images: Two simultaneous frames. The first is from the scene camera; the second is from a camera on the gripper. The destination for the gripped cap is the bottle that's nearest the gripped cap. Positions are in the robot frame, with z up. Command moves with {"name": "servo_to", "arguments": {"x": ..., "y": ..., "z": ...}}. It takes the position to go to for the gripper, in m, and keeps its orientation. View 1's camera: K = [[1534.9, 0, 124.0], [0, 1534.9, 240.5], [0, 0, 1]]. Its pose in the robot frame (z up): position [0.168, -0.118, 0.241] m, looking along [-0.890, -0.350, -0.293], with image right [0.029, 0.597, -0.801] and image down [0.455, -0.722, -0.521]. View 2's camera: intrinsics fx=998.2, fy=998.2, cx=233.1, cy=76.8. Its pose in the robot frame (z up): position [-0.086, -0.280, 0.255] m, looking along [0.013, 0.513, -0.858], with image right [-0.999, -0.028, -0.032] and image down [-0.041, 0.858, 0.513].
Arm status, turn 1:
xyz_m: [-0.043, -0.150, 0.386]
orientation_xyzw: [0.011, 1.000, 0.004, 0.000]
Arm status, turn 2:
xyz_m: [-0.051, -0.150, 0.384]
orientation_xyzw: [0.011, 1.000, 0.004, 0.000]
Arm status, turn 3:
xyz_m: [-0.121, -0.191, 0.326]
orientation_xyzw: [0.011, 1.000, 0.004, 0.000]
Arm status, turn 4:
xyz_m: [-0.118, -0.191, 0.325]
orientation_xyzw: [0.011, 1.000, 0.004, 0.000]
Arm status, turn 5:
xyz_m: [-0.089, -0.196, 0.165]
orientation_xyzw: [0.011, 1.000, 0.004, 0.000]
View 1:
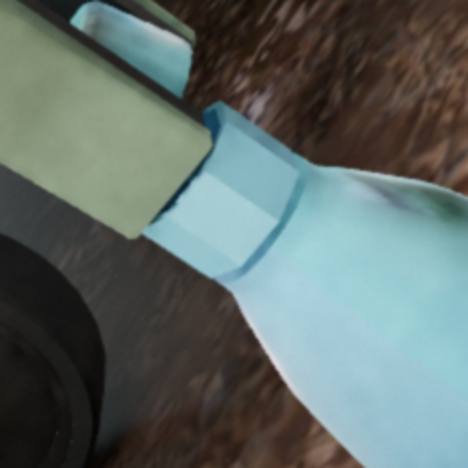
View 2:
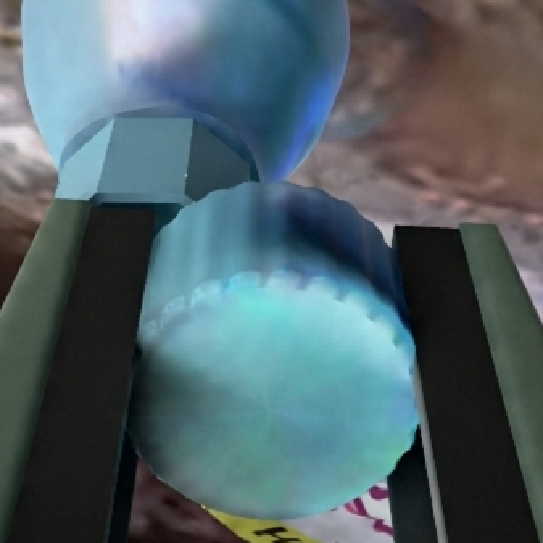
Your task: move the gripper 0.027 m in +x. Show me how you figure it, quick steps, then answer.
Now at [-0.089, -0.196, 0.165]
Move by [0.027, 0.000, 0.000]
x: -0.089 + 0.027 = -0.062
y: -0.196 + 0.000 = -0.196
z: 0.165 + 0.000 = 0.165
Final answer: {"name": "servo_to", "arguments": {"x": -0.062, "y": -0.196, "z": 0.165}}
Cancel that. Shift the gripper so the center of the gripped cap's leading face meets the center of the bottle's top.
{"name": "servo_to", "arguments": {"x": -0.074, "y": -0.195, "z": 0.161}}
